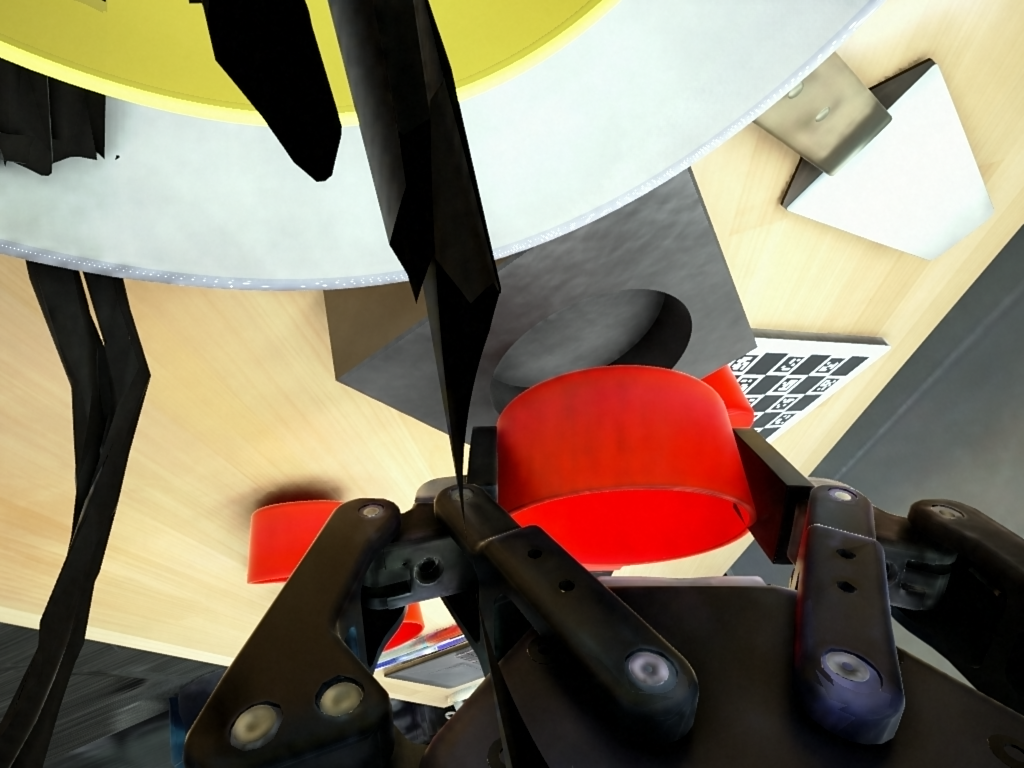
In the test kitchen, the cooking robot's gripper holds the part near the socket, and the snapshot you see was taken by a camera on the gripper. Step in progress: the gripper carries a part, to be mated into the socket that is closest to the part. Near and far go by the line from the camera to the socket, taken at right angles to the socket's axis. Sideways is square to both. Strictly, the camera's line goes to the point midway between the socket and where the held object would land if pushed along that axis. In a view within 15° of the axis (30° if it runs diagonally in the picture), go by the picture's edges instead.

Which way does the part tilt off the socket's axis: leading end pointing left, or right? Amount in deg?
Right, 16°
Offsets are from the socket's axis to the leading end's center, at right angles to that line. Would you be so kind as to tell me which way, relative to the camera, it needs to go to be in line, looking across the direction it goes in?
Away from the camera
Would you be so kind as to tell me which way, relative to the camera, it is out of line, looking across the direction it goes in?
Toward the camera
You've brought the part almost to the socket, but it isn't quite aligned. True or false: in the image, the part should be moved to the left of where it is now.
False
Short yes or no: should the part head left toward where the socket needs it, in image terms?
No
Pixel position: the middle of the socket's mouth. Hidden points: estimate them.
[592, 368]
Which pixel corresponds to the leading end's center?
[607, 423]
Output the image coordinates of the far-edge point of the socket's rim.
[612, 412]
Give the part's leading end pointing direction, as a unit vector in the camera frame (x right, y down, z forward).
[-0.01, -0.85, 0.53]
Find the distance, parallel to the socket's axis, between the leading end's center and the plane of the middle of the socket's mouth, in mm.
28.2 mm
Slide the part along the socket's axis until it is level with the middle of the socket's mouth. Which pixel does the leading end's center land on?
[575, 355]
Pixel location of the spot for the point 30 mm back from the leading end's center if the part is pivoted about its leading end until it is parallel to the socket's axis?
[647, 509]
